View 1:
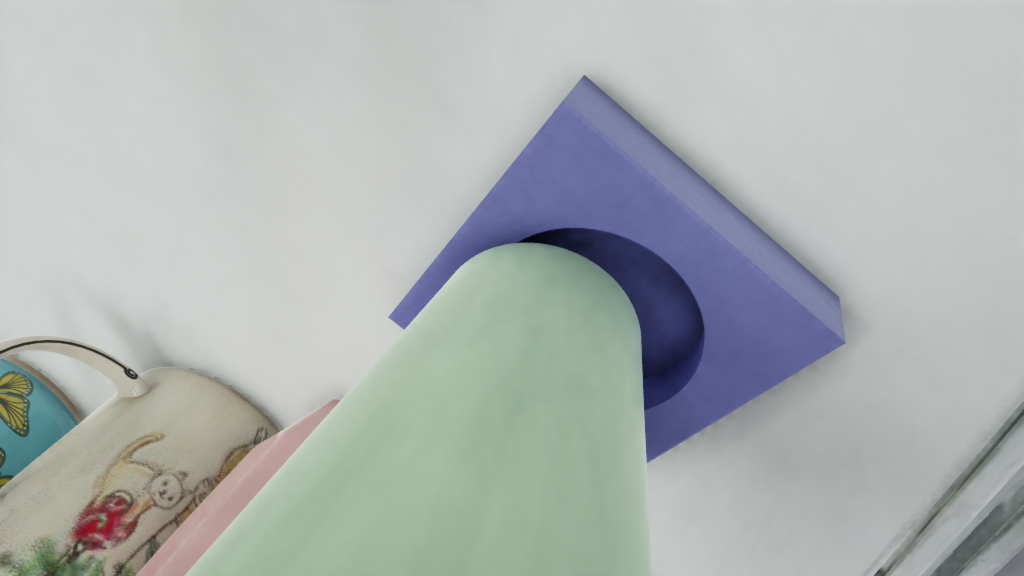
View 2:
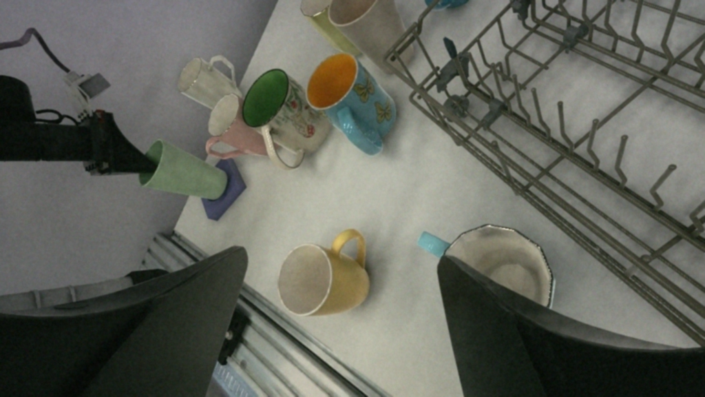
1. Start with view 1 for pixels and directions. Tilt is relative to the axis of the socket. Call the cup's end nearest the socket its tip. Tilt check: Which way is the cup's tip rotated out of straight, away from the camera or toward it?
The tip is rotated 2° away from the camera.
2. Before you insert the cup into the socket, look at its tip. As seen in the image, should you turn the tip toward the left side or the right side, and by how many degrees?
The right side, 3 degrees
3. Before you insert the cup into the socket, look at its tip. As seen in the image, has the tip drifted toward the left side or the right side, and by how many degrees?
The left side, 3 degrees
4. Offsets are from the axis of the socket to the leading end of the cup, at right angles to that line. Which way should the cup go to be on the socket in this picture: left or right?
right
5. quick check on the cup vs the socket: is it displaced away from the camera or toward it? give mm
away from the camera, 4.5 mm
